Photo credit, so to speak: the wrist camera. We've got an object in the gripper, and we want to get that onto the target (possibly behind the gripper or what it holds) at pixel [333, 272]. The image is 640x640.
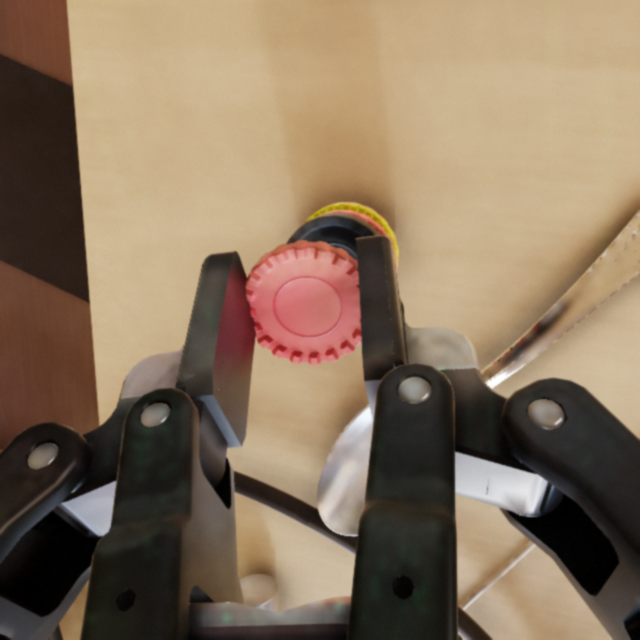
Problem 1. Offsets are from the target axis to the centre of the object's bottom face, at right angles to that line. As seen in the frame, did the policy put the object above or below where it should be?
Below

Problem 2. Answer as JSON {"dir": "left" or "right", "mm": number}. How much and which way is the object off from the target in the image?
{"dir": "left", "mm": 1.1}

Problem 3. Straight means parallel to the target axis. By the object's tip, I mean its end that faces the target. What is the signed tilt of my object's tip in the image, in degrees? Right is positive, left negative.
-10.7°

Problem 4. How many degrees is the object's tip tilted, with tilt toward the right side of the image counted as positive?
-10.7°

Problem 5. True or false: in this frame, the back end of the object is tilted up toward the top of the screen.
False

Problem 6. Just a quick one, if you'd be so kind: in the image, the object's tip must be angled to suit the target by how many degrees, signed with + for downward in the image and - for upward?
+11.1°

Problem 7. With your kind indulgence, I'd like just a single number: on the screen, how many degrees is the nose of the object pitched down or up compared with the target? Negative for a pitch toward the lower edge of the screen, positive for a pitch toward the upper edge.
+11.1°
